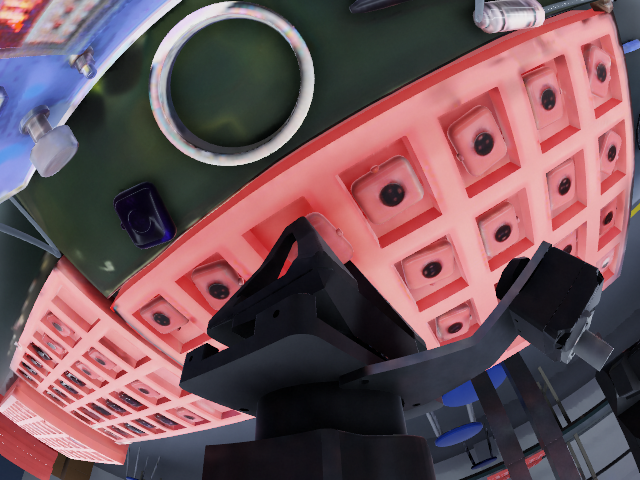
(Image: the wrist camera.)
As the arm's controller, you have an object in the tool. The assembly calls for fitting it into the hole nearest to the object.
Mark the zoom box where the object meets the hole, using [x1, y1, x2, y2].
[160, 100, 420, 360]
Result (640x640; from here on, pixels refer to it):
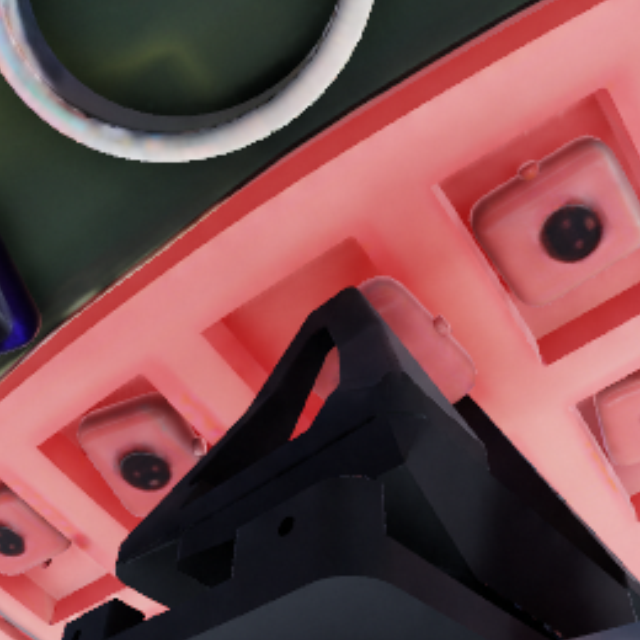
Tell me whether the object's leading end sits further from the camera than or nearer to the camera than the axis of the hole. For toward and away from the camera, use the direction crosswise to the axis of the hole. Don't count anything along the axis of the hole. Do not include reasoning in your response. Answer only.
nearer
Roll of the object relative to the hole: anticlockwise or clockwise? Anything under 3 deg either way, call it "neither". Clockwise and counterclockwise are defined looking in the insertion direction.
anticlockwise
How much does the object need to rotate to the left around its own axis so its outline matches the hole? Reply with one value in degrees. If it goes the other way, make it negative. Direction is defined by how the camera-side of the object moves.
-7
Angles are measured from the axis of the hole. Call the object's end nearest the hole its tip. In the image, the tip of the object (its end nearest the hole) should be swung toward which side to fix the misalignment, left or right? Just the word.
right
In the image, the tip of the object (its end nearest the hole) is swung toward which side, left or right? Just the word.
left
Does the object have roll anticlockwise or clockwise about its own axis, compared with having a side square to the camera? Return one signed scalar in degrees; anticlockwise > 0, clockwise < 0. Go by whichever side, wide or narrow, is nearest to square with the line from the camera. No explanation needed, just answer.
30
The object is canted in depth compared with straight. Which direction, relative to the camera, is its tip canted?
Toward the camera
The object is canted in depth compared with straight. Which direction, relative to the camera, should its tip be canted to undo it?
Away from the camera
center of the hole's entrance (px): (342, 370)
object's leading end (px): (382, 356)
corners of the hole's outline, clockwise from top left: (198, 332), (352, 233), (476, 404), (334, 480)
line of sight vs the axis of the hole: 33 deg
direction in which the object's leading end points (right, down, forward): [-0.13, -0.56, 0.82]
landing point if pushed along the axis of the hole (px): (381, 348)
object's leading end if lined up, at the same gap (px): (342, 378)
